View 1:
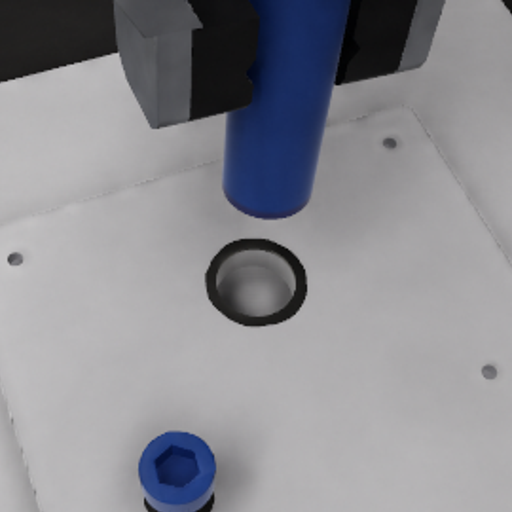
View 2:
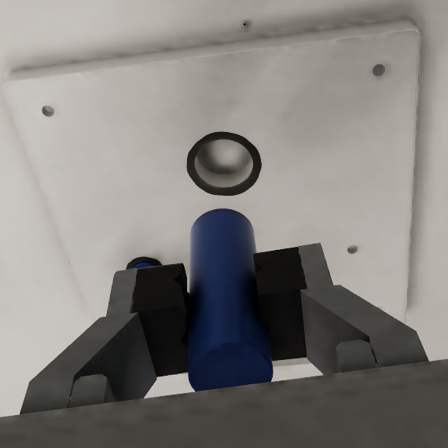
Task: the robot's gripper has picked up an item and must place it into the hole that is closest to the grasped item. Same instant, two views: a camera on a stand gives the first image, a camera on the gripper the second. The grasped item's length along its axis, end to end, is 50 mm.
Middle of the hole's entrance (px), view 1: (256, 281)
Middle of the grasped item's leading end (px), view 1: (267, 186)
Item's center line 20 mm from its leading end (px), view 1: (278, 98)
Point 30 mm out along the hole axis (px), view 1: (265, 198)
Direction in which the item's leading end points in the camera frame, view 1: [-0.09, 0.53, 0.84]
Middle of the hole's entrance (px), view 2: (223, 164)
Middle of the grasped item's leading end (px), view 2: (222, 234)
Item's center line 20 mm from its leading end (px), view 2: (224, 282)
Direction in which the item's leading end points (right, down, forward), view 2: [-0.04, -0.56, 0.83]
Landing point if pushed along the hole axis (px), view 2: (224, 164)
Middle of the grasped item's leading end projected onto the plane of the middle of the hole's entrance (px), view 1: (256, 280)
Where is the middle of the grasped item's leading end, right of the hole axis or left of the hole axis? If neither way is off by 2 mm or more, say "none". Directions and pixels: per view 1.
none
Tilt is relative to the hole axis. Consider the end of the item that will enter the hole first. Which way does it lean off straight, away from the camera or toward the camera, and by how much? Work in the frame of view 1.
Toward the camera, 6.4°
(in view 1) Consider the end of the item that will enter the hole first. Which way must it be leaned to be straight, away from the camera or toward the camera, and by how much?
Away from the camera, 6.4°
